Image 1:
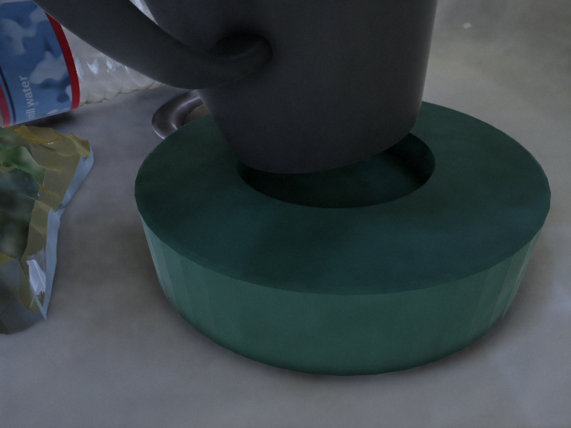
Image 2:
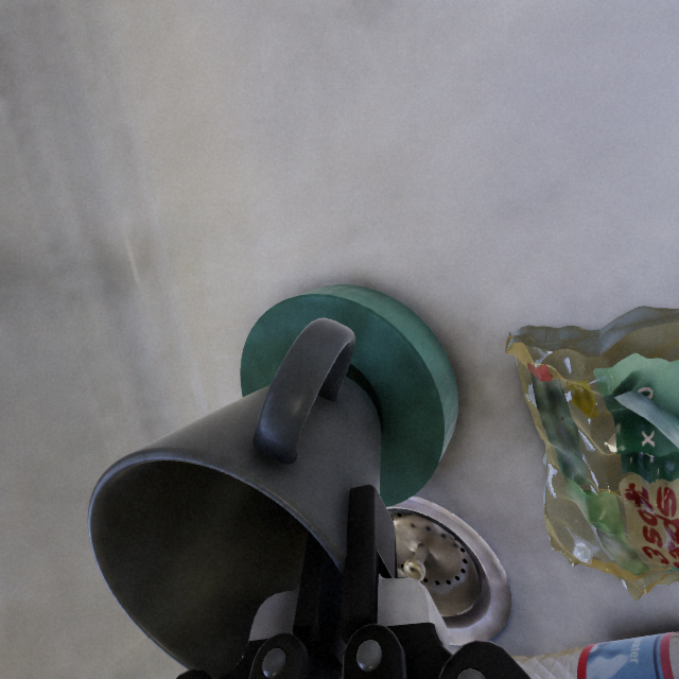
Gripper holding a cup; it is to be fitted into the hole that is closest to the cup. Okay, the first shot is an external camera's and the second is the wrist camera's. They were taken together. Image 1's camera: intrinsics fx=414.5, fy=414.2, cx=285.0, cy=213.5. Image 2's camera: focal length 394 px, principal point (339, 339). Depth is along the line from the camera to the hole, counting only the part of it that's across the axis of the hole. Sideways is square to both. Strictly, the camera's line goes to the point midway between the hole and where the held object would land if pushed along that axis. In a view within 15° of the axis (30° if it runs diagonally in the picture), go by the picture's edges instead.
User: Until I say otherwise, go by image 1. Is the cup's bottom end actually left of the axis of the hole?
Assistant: yes
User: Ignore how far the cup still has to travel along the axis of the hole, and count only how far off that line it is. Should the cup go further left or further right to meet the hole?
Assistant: right
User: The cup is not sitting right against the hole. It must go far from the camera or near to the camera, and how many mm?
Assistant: Near to the camera, by 2 mm.
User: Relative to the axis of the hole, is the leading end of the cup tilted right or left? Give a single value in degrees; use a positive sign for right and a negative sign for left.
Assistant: +11
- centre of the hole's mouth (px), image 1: (332, 153)
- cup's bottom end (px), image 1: (323, 129)
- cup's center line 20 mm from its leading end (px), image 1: (310, 66)
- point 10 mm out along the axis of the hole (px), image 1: (333, 124)
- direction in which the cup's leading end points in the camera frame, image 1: [0.23, 0.81, 0.55]
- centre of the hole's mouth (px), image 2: (328, 408)
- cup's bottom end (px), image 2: (326, 419)
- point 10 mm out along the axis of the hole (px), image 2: (318, 416)
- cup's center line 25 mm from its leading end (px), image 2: (307, 446)
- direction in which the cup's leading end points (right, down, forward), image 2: [0.30, -0.31, 0.90]
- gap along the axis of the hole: 7 mm
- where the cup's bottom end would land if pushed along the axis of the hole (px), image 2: (333, 413)
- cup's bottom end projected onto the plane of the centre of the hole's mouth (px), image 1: (322, 151)
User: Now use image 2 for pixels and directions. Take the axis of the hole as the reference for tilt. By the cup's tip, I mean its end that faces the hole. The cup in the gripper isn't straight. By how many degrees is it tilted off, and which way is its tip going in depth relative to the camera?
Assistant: 7°, tip away from the camera
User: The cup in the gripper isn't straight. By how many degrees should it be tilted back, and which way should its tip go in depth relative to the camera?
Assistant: 7°, tip toward the camera
